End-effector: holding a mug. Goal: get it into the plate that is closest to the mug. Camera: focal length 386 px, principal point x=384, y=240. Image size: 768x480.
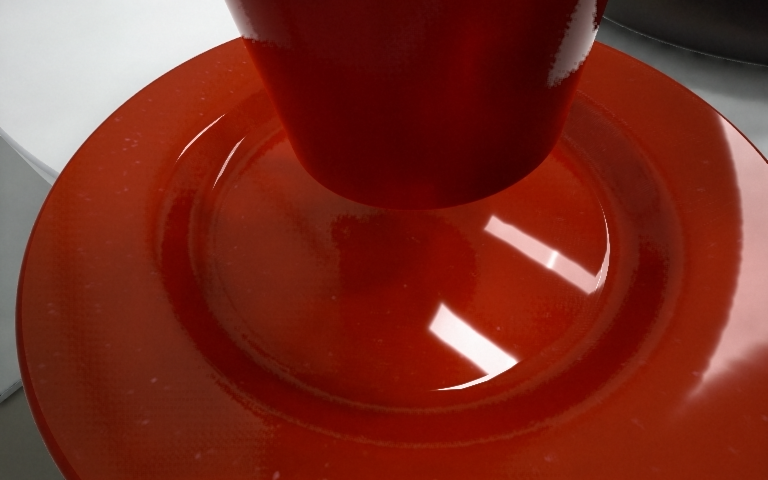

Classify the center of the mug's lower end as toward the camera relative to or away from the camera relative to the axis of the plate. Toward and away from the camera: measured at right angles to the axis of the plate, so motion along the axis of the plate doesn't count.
toward

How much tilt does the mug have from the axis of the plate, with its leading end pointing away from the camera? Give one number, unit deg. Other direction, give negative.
2

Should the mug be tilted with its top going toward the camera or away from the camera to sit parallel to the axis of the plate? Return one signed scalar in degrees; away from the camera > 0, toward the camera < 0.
2
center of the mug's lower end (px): x=421, y=115
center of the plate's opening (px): x=409, y=155
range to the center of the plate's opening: 14.7 cm
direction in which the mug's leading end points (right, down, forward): [0.13, 0.58, 0.80]
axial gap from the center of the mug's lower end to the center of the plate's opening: 25 mm
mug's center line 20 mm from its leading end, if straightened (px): x=426, y=49
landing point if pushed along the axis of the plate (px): x=417, y=175
